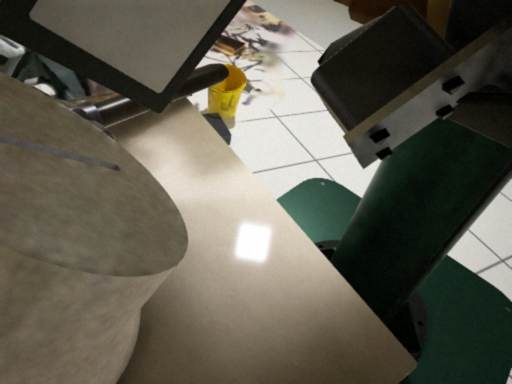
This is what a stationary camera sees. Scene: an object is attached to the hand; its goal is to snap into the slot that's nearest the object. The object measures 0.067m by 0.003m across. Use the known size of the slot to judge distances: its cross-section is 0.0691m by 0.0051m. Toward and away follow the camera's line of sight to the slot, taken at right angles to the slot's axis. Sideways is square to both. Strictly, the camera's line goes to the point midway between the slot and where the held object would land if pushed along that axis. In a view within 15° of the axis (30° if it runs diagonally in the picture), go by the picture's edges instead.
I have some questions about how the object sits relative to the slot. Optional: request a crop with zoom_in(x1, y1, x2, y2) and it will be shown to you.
zoom_in(0, 0, 260, 260)
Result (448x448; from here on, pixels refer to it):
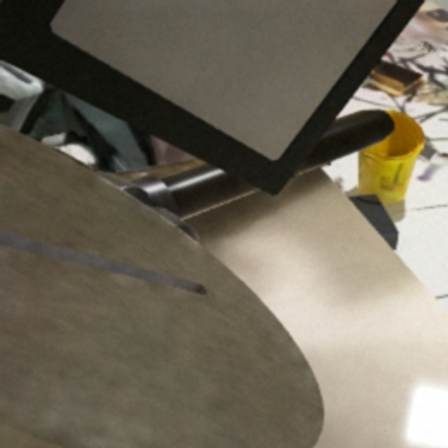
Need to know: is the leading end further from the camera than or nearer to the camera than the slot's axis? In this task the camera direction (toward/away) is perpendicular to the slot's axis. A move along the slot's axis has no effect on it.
Nearer
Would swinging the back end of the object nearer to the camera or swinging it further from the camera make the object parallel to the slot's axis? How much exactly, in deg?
0°
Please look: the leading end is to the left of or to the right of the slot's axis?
Left
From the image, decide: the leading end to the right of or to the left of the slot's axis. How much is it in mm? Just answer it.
Left, 2 mm
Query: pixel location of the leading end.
(161, 138)
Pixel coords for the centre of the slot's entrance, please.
(89, 260)
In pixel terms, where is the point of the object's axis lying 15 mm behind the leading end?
(209, 71)
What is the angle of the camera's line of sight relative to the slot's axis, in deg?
68°
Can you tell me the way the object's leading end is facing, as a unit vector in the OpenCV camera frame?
[-0.64, 0.75, 0.16]
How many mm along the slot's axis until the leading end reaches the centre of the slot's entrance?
32 mm
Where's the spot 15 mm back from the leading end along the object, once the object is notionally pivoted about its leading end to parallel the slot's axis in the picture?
(209, 71)
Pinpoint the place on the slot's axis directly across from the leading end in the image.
(177, 137)
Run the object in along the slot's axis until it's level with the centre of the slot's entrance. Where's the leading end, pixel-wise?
(65, 271)
